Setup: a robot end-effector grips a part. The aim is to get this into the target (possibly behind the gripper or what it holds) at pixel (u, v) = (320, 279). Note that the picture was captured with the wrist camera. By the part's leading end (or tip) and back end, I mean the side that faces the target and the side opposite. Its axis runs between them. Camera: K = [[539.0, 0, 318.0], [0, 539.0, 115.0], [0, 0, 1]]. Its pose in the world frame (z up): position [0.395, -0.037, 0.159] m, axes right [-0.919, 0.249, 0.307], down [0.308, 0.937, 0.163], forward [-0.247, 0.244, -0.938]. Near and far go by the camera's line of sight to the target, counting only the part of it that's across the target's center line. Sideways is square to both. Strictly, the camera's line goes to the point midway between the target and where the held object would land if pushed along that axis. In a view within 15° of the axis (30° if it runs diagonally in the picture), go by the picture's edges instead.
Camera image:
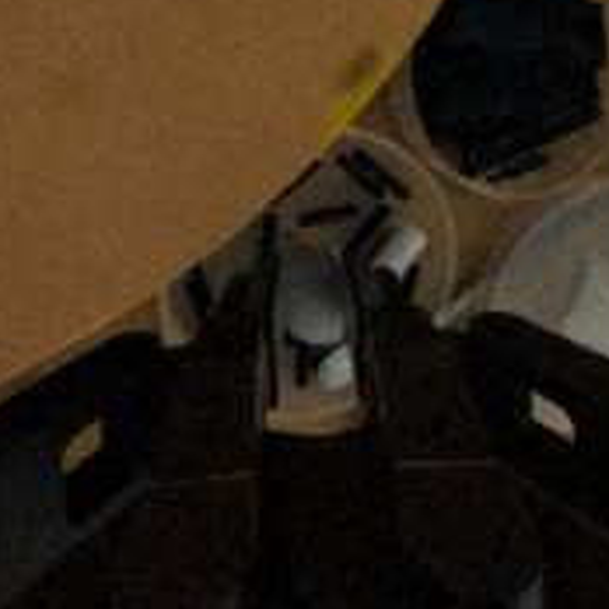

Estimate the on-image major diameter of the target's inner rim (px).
306
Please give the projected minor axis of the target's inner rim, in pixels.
262
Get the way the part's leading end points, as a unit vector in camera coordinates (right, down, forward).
[-0.04, -0.30, 0.95]
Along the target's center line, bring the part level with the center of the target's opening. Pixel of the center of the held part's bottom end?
(308, 278)
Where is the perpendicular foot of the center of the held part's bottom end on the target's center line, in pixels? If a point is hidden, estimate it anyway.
(324, 285)
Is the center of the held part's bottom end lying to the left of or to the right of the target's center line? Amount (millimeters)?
3 mm left
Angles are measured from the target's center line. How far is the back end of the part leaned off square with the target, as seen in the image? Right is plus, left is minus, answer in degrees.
-17.2°
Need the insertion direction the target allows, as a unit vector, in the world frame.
[0.00, 0.00, -1.00]
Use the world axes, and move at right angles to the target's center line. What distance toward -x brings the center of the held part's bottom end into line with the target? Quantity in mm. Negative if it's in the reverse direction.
4
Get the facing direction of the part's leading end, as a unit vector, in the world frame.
[-0.29, -0.06, -0.96]
